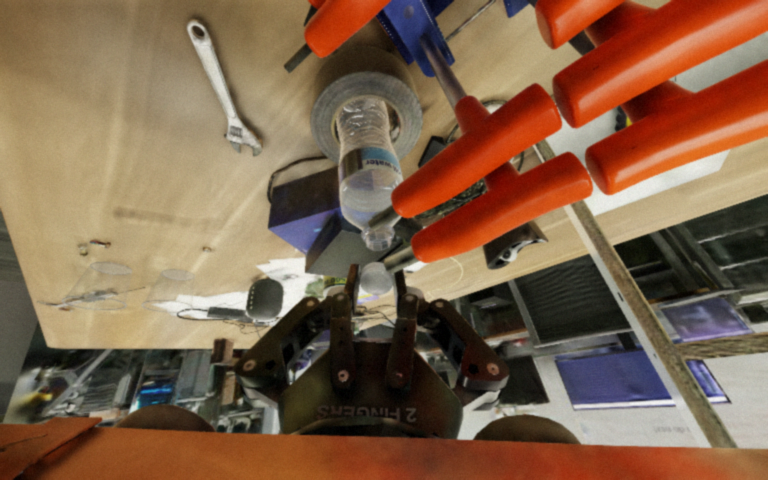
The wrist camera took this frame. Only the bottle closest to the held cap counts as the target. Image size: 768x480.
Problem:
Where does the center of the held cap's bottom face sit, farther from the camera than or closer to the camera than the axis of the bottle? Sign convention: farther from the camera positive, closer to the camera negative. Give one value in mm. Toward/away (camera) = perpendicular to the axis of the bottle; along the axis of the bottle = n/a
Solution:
1.8
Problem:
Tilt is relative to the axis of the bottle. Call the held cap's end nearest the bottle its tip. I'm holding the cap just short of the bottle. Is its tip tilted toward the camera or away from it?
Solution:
Away from the camera.
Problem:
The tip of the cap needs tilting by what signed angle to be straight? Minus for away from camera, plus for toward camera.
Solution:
+27°
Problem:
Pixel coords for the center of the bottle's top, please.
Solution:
[379, 244]
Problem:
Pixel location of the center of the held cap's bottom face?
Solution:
[376, 275]
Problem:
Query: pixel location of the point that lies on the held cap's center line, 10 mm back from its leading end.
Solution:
[376, 283]
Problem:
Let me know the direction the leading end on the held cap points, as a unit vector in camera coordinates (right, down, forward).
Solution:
[0.00, -0.56, 0.83]
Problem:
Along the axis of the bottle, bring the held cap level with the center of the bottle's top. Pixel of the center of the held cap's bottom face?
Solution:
[374, 246]
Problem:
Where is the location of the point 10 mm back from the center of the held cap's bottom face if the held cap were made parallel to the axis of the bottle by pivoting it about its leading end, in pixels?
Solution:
[378, 286]
